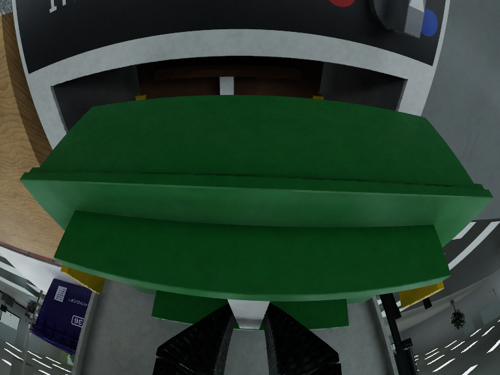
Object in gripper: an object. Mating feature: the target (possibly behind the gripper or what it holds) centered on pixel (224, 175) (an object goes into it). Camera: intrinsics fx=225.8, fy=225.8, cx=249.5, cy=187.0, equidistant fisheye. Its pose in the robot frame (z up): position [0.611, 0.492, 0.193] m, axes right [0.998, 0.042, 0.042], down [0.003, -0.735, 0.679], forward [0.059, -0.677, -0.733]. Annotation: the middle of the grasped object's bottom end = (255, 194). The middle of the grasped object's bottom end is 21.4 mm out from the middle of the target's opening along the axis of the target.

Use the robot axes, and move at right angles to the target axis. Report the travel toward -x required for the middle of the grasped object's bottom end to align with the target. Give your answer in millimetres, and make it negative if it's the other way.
22.3

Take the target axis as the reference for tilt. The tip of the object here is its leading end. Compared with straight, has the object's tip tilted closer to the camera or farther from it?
Closer to the camera.

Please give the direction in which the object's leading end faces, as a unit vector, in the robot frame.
[0.09, 0.11, -0.99]

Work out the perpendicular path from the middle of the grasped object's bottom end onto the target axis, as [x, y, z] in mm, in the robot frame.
[-22.3, -0.5, 0.0]

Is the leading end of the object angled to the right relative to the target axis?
yes

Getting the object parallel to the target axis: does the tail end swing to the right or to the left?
right

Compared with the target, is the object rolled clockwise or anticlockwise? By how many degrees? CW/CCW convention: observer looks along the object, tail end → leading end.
1° anticlockwise

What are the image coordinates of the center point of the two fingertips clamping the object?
(250, 296)

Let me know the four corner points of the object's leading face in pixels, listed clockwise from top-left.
(91, 106), (425, 117), (349, 244), (159, 236)

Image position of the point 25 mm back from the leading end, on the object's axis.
(254, 225)

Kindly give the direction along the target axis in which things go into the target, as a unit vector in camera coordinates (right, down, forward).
[-0.04, -0.68, 0.73]

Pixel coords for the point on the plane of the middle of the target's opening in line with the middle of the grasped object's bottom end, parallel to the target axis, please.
(253, 174)

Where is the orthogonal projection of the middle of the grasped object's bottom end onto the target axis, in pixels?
(223, 195)
